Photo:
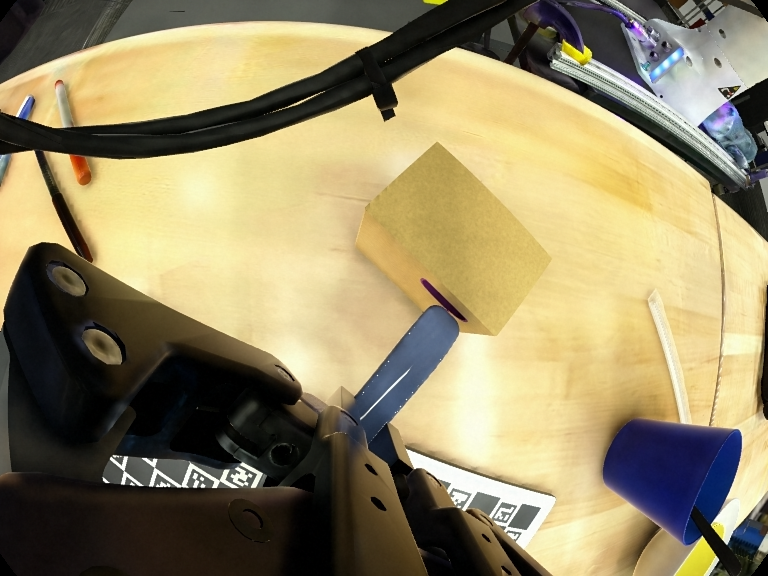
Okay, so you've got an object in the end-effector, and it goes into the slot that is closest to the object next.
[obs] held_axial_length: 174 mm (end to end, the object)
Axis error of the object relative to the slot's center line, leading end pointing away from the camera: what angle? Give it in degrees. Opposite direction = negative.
+9
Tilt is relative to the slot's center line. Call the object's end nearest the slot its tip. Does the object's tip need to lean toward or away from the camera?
It needs to lean toward the camera.
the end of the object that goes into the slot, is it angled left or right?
left
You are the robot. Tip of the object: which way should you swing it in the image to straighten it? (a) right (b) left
a
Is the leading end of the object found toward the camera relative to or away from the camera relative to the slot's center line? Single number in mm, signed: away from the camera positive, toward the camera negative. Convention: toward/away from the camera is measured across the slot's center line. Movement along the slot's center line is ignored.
0
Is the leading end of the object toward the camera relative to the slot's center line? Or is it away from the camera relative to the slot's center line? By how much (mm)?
0 mm
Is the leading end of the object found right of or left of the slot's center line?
right
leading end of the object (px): [449, 313]
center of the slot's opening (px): [442, 300]
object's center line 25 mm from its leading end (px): [412, 360]
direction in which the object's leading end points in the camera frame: [0.63, -0.70, 0.33]
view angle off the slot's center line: 75°
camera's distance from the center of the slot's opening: 13.4 cm
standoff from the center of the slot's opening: 2 mm
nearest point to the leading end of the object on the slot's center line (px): [439, 304]
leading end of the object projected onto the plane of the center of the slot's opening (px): [452, 309]
